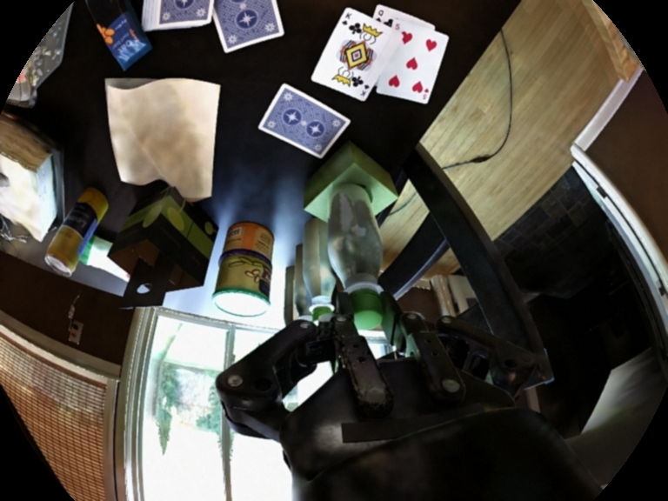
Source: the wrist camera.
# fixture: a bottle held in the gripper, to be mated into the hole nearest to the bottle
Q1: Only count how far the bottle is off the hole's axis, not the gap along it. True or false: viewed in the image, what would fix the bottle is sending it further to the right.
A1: True
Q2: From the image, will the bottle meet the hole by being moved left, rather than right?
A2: No
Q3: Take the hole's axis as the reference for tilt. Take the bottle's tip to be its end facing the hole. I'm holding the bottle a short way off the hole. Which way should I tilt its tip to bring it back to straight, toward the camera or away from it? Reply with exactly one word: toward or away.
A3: toward
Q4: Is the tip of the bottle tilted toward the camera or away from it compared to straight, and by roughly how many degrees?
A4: Away from the camera, 14°
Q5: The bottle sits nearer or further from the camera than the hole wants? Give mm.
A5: Nearer, 2.7 mm.
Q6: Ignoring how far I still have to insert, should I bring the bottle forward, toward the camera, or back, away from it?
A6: I should bring it back.
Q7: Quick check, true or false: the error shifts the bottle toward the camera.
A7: True
